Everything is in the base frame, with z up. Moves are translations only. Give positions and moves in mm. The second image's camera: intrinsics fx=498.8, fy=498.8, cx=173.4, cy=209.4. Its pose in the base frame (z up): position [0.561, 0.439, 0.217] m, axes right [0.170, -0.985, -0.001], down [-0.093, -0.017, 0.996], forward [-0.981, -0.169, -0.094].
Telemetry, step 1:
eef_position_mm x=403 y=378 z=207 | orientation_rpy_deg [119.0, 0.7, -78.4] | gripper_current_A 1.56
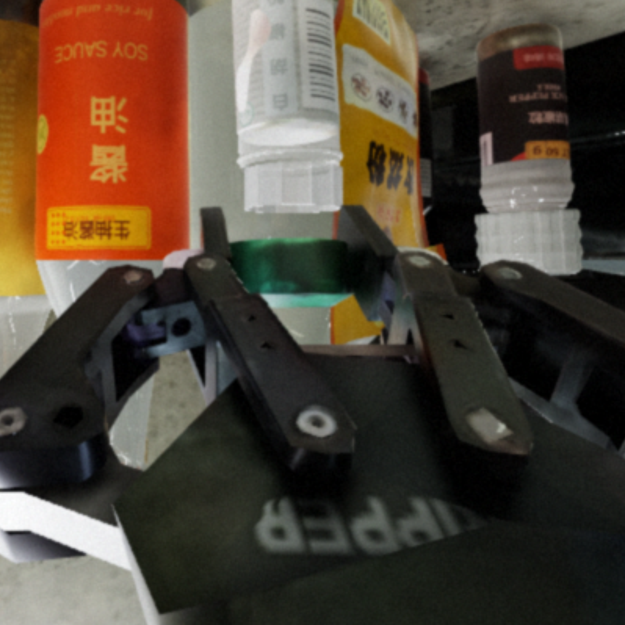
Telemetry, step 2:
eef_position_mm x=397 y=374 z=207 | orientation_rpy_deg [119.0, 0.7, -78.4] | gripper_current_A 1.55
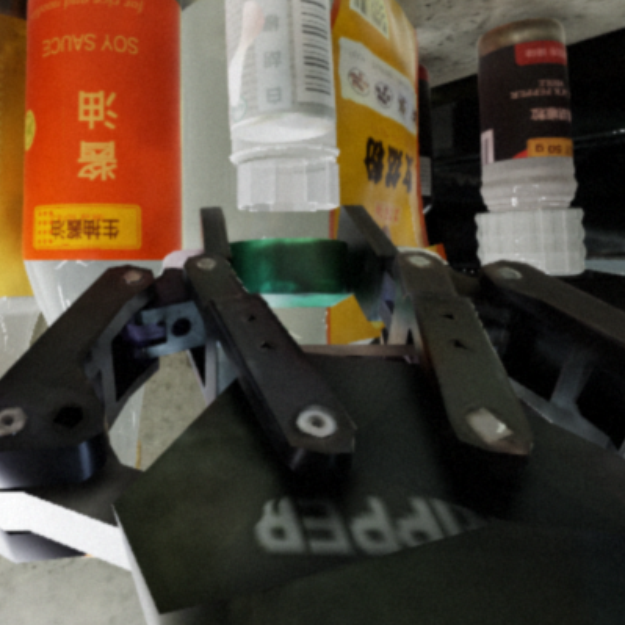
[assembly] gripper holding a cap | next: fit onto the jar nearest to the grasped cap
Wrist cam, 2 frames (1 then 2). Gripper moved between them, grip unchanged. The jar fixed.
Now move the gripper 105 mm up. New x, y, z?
x=397 y=374 z=312
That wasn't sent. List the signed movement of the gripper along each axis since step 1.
x=-6 y=-4 z=0
